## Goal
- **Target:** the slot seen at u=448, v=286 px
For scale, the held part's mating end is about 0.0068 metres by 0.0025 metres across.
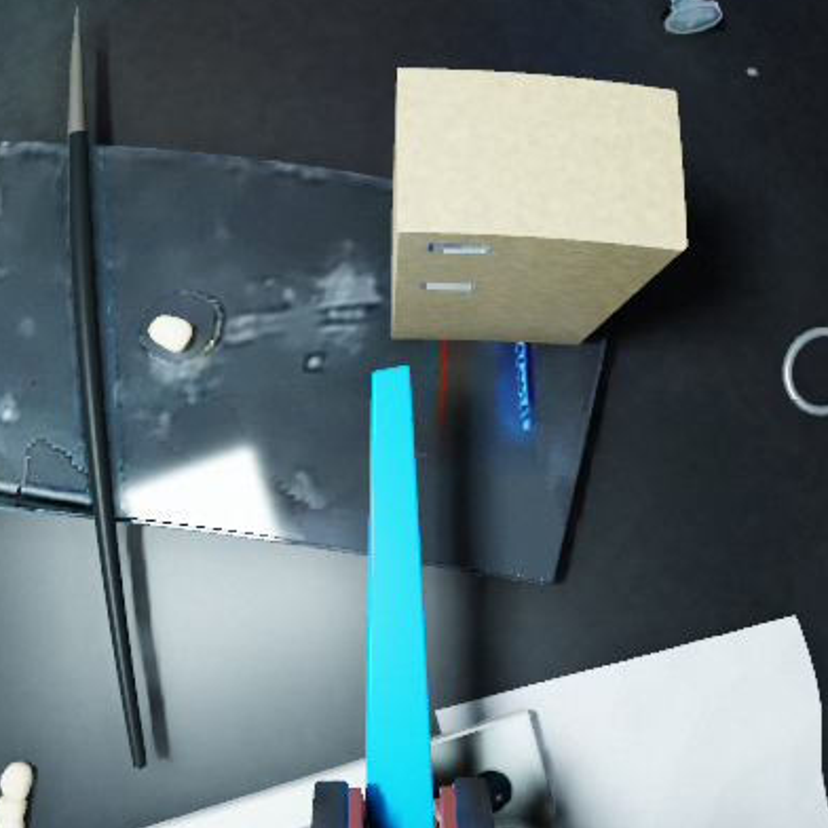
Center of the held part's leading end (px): (391, 366)
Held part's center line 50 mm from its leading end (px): (397, 673)
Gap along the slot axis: 13.3 mm
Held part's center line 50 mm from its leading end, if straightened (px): (390, 673)
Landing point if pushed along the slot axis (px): (391, 288)
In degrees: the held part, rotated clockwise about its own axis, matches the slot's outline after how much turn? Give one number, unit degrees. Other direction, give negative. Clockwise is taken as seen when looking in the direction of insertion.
0
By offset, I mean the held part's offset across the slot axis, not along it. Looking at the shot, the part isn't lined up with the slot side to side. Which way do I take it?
Right
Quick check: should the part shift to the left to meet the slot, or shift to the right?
It should shift to the right.
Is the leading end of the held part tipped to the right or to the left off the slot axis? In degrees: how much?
Left, 1°
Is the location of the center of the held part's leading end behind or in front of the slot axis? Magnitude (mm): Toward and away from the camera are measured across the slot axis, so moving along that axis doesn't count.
Behind, 1.5 mm
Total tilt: 1°
